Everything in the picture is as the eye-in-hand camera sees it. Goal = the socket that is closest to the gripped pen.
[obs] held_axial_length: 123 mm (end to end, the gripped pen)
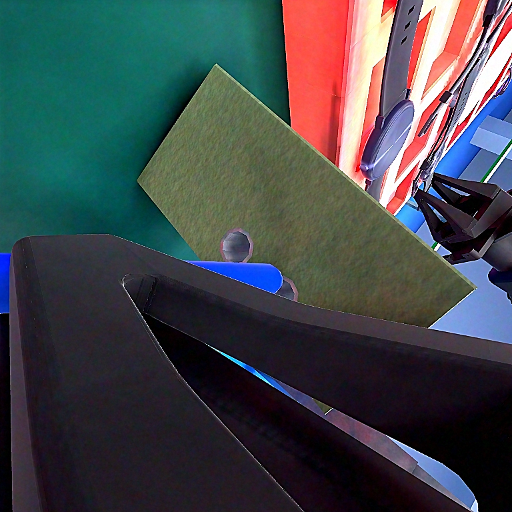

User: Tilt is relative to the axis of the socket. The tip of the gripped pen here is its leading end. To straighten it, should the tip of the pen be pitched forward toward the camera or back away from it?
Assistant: The tip should be pitched back away from the camera.
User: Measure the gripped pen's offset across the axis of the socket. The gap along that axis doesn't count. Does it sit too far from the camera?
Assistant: No.
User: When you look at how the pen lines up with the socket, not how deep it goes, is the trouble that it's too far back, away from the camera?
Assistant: No
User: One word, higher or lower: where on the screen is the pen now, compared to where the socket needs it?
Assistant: higher
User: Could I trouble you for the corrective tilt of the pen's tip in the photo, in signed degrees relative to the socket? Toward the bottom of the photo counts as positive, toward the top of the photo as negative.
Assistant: -3°
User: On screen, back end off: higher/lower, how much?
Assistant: Higher, 3°
